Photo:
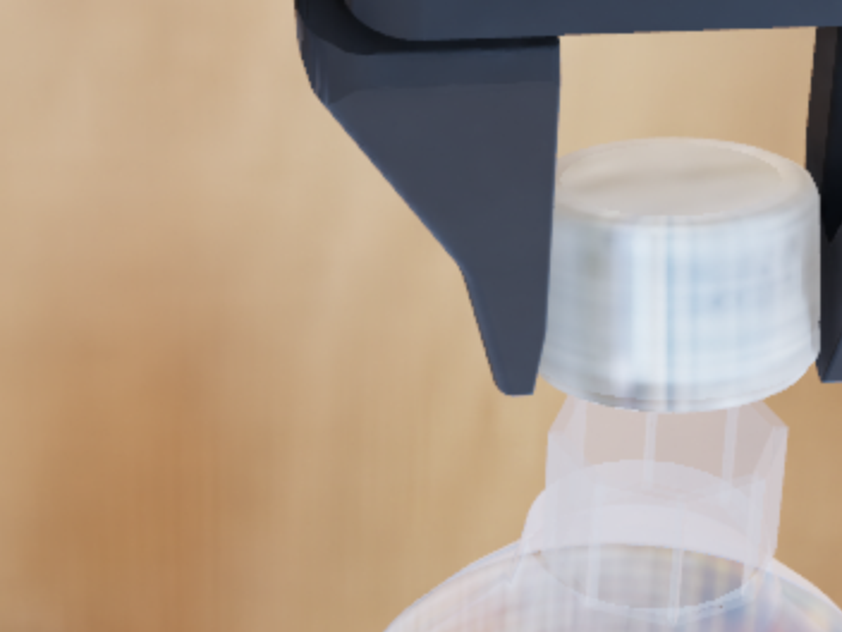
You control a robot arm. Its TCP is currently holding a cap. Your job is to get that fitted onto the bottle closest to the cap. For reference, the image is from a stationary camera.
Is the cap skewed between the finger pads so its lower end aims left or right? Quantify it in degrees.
right, 1°
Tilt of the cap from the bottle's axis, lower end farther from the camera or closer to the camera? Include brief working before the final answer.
If it were straight, the cap would be seen about 55° from end-on
It's seen about 68° from end-on
Its upper end leans 68 - 55 = 13° farther from the camera, so its lower end points closer to the camera
Answer: closer
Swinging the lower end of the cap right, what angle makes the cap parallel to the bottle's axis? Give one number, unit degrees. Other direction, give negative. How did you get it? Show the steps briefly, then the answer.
Lower end at (671,364)
10 mm back along its center line: (671,269)
If it were straight, that would be at (677,279)
The difference has a component of 7.5 px left
At about 10.27 px/mm, that's 7.5 / 10.27 = 0.7 mm
Its upper end leans asin(0.7 / 10) = 4° that way, so its lower end points right
Answer: -4
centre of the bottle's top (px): (668,429)
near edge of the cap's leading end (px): (664,416)
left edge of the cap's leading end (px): (534,363)
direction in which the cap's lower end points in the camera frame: [0.01, 0.93, 0.37]
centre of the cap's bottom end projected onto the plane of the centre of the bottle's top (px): (665,435)
